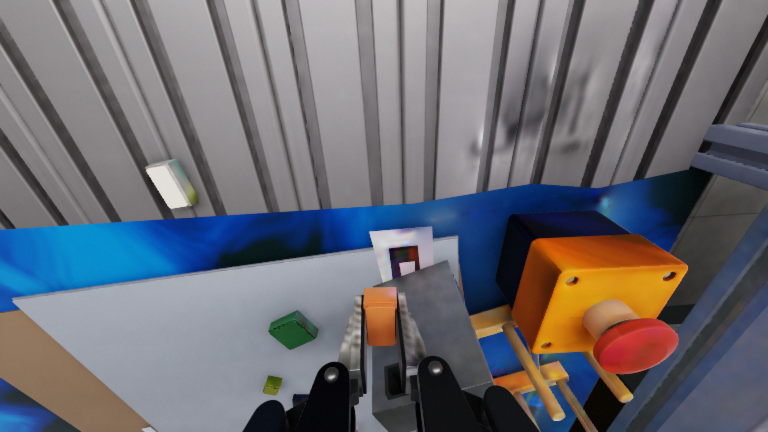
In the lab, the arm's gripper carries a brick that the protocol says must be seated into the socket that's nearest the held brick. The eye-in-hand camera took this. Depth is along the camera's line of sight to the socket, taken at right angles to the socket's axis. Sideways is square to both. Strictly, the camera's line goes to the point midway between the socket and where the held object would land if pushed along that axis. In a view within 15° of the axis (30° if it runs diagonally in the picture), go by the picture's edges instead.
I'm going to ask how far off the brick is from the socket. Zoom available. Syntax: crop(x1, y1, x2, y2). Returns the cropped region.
crop(300, 270, 450, 420)
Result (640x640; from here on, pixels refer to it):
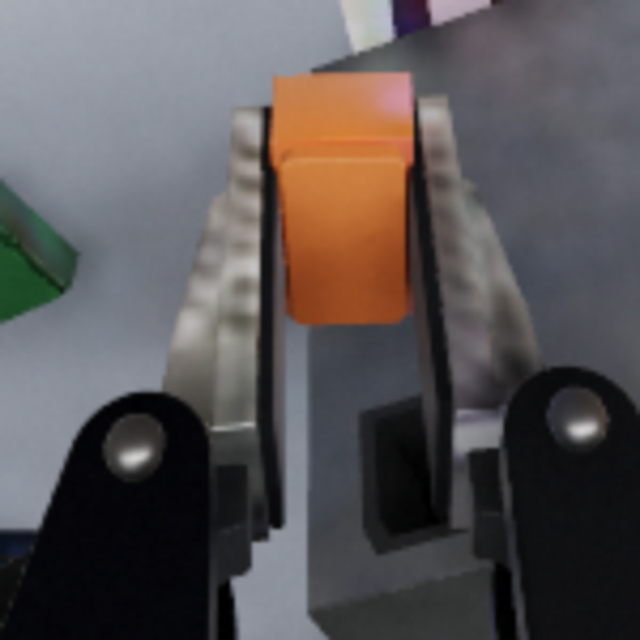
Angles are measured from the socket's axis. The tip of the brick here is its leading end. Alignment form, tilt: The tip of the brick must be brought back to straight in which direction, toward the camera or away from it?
The tip must be brought back 14° toward the camera.
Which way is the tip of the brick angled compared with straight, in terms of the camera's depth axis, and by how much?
Away from the camera, 14°
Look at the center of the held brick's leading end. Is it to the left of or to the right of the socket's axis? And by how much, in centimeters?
Right, 0.24 cm
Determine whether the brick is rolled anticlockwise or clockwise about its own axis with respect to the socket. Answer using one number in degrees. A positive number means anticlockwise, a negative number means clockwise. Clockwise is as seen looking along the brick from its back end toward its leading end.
-1
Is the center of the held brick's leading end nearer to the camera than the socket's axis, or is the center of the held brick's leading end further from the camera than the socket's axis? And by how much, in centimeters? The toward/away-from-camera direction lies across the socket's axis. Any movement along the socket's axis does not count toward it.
Further, 0.04 cm
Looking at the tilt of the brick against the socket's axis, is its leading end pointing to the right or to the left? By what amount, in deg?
Left, 19°
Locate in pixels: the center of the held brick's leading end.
[348, 288]
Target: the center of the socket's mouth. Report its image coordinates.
[445, 458]
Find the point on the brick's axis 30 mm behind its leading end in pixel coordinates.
[342, 122]
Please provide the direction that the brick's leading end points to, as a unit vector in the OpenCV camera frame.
[0.02, 0.85, 0.53]
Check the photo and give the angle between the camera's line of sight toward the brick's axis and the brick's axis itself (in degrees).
34°
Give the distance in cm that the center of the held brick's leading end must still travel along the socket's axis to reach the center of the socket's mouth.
3.69 cm
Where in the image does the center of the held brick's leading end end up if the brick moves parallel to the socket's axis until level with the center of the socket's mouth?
[456, 443]
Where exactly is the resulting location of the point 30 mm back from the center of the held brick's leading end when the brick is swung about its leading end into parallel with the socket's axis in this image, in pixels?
[240, 132]
